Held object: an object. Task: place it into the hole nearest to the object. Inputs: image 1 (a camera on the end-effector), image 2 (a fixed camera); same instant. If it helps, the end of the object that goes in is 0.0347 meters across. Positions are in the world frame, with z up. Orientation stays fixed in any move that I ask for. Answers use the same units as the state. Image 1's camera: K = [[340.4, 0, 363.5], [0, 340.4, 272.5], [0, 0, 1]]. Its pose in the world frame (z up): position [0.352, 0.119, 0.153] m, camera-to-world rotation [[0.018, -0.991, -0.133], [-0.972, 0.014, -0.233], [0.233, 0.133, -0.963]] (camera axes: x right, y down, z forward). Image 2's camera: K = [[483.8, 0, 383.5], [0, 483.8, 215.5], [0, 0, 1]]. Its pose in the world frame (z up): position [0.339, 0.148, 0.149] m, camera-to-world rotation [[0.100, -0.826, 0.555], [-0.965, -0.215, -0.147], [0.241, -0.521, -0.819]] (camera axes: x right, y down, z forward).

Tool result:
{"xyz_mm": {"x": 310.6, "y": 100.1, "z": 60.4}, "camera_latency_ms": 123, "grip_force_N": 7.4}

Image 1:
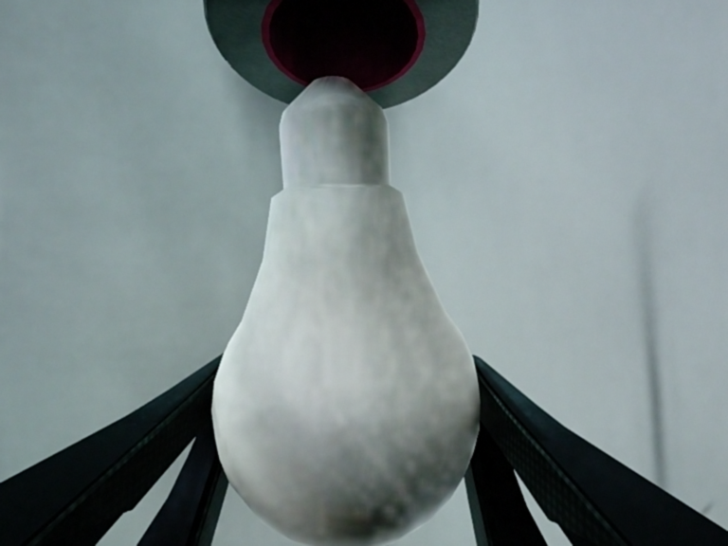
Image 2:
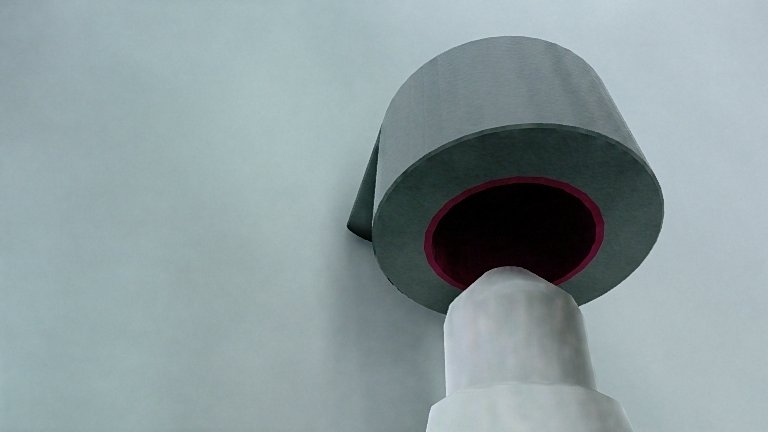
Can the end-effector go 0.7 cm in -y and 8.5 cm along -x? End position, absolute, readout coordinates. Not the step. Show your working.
Now at {"x": 310.6, "y": 100.1, "z": 60.4}
Move by {"x": -85.0, "y": -7.0, "z": 0.0}
x: 310.6 - 85.0 = 225.6
y: 100.1 - 7.0 = 93.1
z: 60.4 + 0.0 = 60.4
=> {"x": 225.6, "y": 93.1, "z": 60.4}
